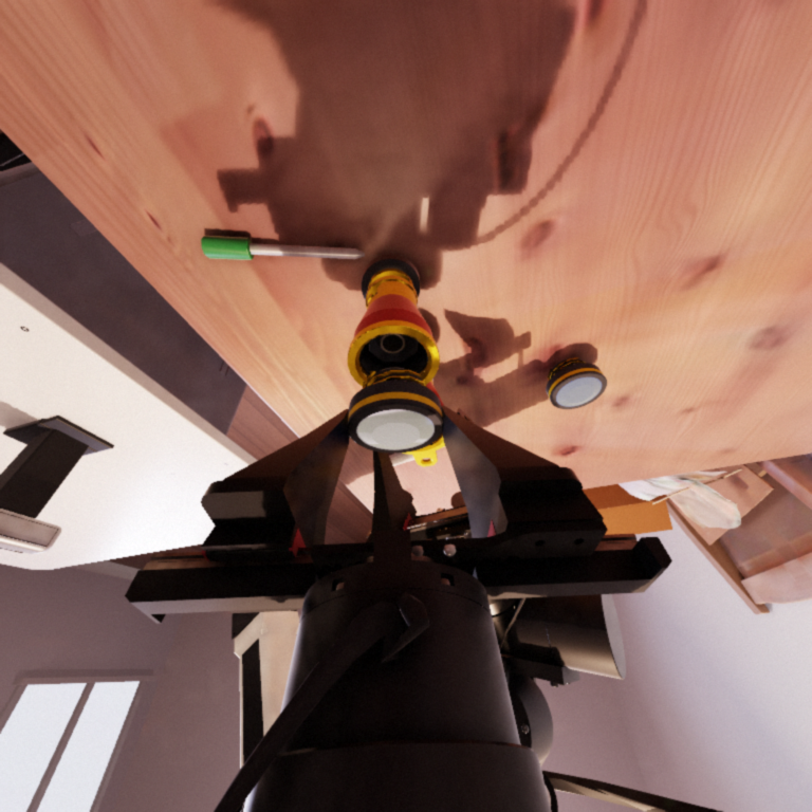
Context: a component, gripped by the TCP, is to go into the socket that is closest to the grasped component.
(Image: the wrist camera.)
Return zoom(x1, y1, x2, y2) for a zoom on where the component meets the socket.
zoom(290, 310, 480, 500)
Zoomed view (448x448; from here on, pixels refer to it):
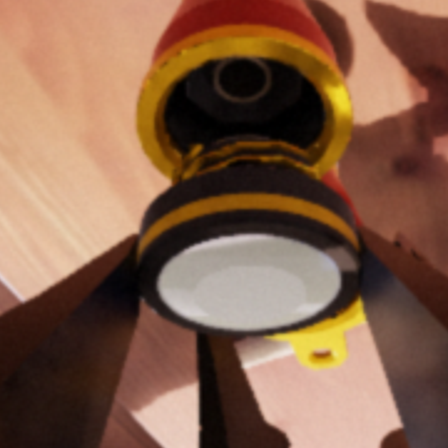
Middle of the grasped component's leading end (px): [246, 170]
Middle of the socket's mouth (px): [245, 129]
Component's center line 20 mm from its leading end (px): [248, 234]
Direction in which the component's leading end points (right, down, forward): [-0.04, -0.81, 0.58]
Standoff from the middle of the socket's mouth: 3 mm
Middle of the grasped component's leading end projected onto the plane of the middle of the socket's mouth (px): [246, 162]
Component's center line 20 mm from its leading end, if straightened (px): [248, 229]
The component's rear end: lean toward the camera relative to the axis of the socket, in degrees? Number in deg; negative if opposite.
-5
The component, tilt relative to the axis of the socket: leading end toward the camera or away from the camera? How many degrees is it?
Toward, 5°
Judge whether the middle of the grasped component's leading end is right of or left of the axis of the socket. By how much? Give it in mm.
0 mm
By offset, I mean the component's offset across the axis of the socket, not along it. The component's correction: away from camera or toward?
Toward the camera.
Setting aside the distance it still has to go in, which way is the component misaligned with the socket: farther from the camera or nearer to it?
Farther
